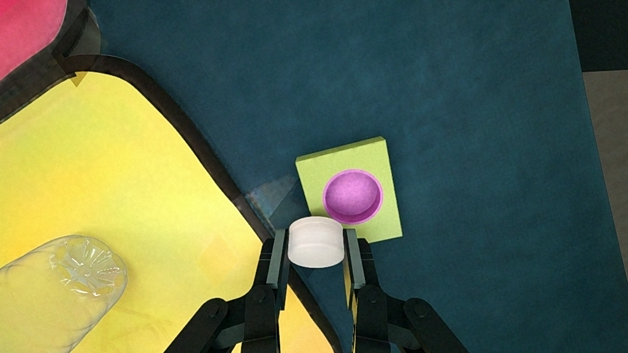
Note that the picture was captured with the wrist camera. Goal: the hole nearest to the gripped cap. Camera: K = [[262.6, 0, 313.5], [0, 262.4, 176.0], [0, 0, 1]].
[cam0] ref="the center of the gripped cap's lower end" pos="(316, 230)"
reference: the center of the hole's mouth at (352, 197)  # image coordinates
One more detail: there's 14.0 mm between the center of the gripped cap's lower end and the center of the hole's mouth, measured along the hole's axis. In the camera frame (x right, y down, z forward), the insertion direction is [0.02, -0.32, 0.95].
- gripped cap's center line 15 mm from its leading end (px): (316, 254)
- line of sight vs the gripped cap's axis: 62°
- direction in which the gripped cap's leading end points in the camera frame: [0.00, -0.77, 0.64]
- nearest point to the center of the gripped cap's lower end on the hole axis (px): (355, 207)
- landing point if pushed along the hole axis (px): (316, 219)

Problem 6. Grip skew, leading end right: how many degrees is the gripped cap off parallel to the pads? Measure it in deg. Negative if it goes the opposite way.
0

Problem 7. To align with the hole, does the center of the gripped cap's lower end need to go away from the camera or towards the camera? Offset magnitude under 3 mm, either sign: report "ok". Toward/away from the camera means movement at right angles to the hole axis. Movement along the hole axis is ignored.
towards

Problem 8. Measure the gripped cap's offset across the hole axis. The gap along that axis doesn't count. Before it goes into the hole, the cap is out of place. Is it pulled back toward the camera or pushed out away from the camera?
Pushed out

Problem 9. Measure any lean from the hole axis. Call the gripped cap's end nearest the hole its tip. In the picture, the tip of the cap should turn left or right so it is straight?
left

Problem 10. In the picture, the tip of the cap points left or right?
right

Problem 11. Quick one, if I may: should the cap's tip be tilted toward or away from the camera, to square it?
Away

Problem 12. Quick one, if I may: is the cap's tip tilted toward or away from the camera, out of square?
Toward
